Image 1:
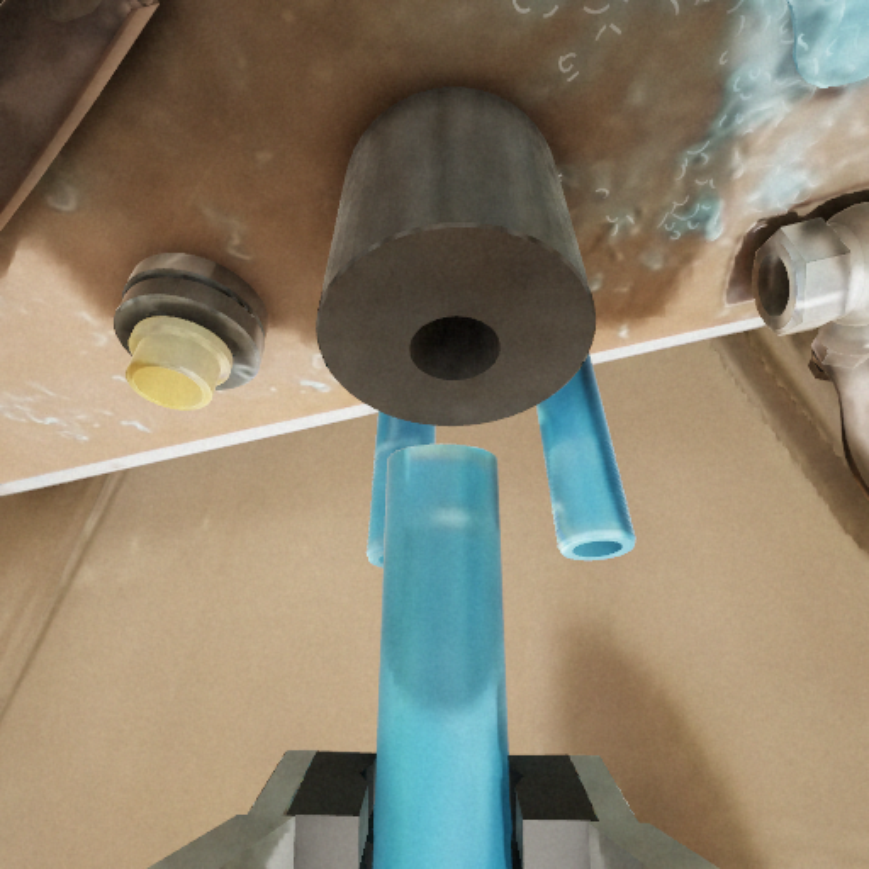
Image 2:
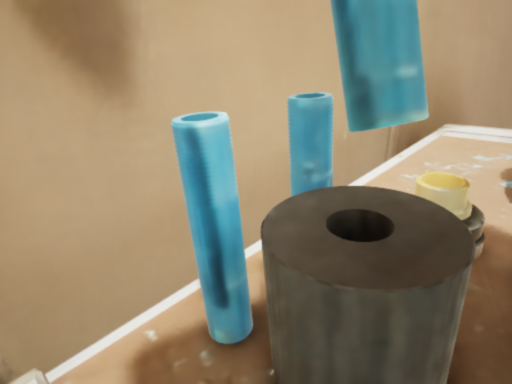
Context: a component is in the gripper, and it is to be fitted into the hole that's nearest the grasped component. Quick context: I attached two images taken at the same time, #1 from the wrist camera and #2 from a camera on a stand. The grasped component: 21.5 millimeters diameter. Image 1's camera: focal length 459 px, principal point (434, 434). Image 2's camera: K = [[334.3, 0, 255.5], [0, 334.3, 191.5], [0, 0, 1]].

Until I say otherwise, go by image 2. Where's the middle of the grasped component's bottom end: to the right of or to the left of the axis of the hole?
right
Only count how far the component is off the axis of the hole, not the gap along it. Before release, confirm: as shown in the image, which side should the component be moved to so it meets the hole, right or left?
Left
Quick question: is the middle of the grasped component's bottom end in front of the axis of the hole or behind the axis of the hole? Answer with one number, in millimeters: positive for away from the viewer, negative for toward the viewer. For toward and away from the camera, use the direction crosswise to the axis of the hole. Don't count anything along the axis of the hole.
-1.7
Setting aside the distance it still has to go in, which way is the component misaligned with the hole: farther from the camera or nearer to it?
Nearer
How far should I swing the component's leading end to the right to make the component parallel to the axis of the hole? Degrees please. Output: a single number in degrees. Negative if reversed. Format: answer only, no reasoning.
-11
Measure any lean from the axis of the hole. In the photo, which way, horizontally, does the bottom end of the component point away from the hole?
Right
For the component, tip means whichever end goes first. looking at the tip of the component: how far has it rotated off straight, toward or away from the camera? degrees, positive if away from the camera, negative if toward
-11°
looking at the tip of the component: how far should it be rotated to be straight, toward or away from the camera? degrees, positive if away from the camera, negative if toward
+11°
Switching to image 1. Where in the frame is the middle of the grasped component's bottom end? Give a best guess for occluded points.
(442, 459)
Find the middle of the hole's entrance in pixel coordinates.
(454, 350)
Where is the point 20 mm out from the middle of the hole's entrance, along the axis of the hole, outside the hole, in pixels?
(456, 416)
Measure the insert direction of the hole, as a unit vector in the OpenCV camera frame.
[0.00, -0.83, 0.55]
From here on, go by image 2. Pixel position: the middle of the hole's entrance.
(359, 224)
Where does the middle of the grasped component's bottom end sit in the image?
(387, 125)
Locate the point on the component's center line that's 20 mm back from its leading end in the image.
(378, 53)
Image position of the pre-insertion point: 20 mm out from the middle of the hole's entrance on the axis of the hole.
(361, 169)
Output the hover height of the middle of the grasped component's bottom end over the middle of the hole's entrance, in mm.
34.3
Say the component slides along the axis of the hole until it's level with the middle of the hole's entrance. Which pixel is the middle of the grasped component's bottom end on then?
(379, 228)
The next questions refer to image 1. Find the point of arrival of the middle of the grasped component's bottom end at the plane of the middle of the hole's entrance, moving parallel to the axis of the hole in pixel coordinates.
(441, 334)
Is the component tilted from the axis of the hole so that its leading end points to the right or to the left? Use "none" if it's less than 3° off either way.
none
